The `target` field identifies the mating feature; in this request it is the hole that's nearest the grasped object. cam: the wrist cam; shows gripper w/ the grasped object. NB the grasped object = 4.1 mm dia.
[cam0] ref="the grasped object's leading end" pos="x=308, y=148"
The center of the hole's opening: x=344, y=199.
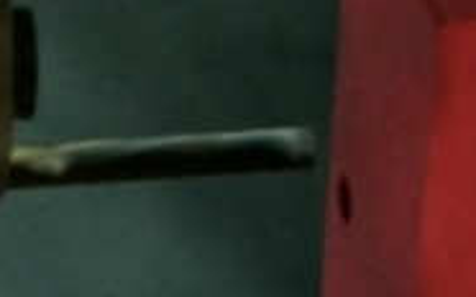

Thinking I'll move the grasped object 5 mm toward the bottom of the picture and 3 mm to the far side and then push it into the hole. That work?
Not yet. Tilt the grasped object's tail end 5° to the far side, pivoting on its leading end. Then make that move, and push it straight in.
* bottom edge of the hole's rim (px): x=346, y=224
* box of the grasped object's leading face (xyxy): [301, 126, 315, 170]
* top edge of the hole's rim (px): x=342, y=173
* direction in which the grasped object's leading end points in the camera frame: [0.97, -0.06, 0.25]
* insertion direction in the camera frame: [0.99, -0.06, 0.16]
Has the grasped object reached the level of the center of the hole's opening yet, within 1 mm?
no
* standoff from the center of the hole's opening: 4 mm
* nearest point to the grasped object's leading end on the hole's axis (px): x=306, y=202
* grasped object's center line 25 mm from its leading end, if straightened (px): x=43, y=166
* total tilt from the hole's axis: 5°
